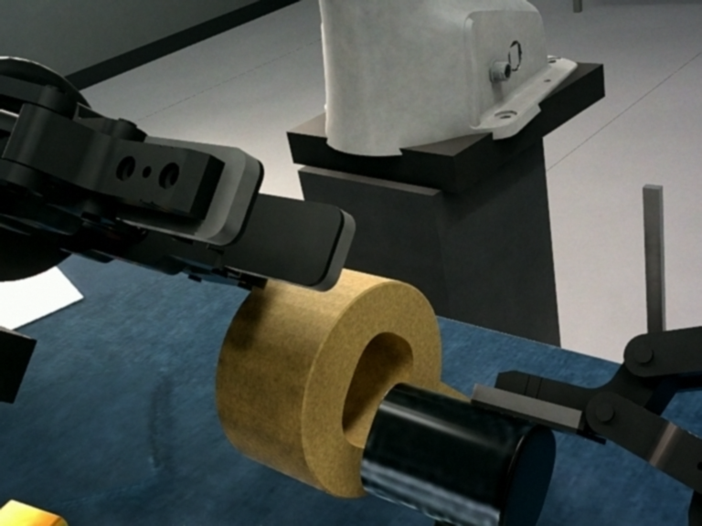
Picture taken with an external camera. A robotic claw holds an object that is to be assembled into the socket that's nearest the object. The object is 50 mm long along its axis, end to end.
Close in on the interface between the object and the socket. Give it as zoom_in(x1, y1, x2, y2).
zoom_in(290, 196, 620, 526)
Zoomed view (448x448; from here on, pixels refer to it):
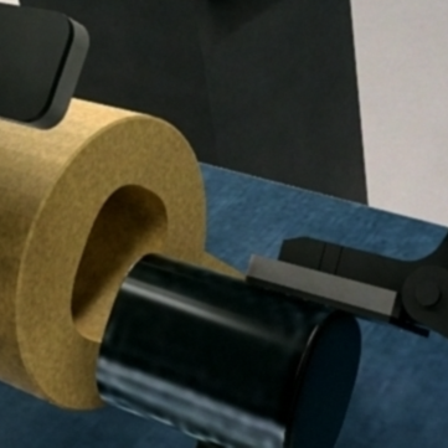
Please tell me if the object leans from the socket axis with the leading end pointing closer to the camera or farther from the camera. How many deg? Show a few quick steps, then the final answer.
If it were straight, the object would be seen about 57° from end-on
It's seen about 59° from end-on
Its back end leans 59 - 57 = 2° farther from the camera, so its leading end points closer to the camera
Final answer: closer, 2°
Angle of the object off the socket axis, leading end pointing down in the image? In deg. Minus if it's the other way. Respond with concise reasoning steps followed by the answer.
Leading end at [140, 329]
30 mm back along its center line: [248, 367]
If it were straight, that would be at [245, 368]
The difference has a component of 1.9 px up in the image
At about 4.48 px/mm, that's 1.9 / 4.48 = 0.4 mm
Its back end leans asin(0.4 / 30) = 1° that way, so its leading end points down in the image
Final answer: 1
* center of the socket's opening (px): [121, 264]
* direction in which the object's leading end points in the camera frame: [-0.79, -0.17, 0.59]
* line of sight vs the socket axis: 55°
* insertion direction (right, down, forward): [-0.76, -0.17, 0.63]
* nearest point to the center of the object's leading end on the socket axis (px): [155, 275]
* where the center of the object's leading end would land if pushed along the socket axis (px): [107, 317]
